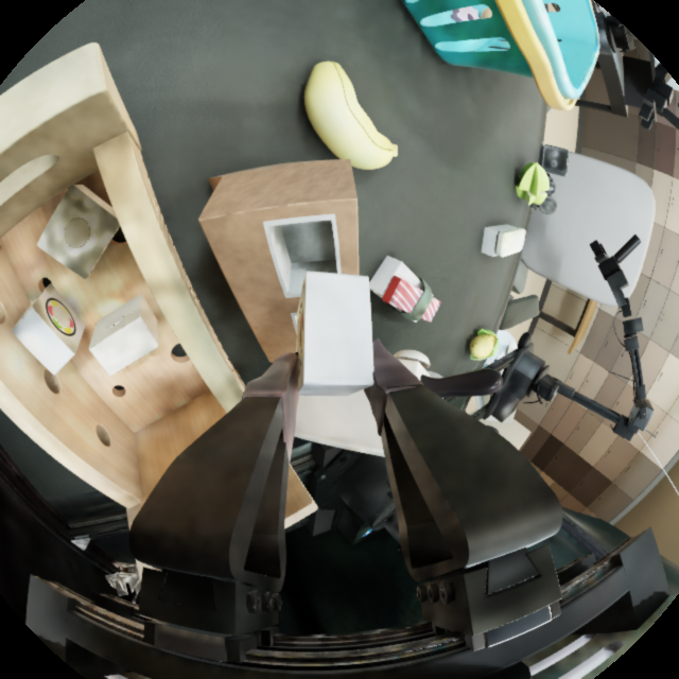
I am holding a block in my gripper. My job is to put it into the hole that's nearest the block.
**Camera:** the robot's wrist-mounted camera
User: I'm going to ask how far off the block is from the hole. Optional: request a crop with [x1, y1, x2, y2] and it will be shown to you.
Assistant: [150, 180, 440, 470]
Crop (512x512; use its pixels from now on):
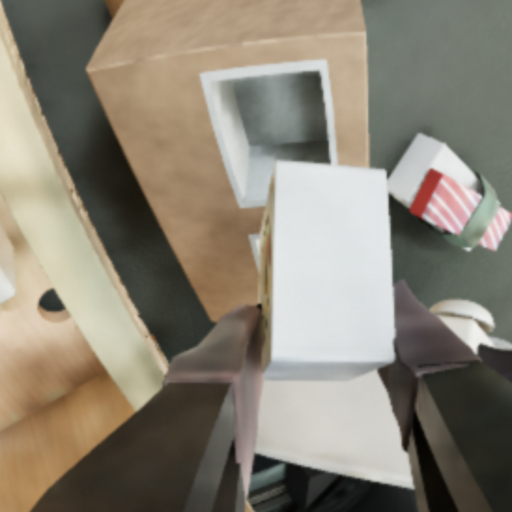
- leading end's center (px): (314, 202)
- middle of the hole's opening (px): (276, 143)
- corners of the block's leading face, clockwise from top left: (275, 156), (386, 166), (343, 235), (260, 230)
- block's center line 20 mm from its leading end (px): (315, 290)
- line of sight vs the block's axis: 65°
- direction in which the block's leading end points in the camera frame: [-0.02, -0.96, 0.28]
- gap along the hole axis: 19.4 mm
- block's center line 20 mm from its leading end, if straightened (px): (316, 278)
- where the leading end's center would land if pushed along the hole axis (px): (313, 142)
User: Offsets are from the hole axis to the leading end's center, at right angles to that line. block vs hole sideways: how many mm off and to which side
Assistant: 9.1 mm, right
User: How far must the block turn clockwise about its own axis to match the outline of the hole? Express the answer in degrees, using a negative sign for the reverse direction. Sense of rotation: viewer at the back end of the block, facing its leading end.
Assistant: -15
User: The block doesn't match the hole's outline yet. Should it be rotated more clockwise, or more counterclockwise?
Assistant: It should be rotated more counterclockwise.
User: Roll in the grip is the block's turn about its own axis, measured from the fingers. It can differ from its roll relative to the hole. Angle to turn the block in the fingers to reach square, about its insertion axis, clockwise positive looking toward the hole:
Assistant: -10°
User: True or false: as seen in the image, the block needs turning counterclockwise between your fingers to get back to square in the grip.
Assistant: True
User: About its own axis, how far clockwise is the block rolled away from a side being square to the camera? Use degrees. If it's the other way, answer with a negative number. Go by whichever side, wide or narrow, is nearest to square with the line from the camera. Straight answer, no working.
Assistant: 10
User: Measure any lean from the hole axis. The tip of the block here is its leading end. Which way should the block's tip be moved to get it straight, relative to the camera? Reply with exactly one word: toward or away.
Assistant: away
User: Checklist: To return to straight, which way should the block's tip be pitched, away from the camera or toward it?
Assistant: The tip should be pitched 16° away from the camera.
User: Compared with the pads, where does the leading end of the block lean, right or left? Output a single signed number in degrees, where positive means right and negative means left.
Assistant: 2
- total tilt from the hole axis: 16°
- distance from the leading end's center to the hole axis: 9.1 mm
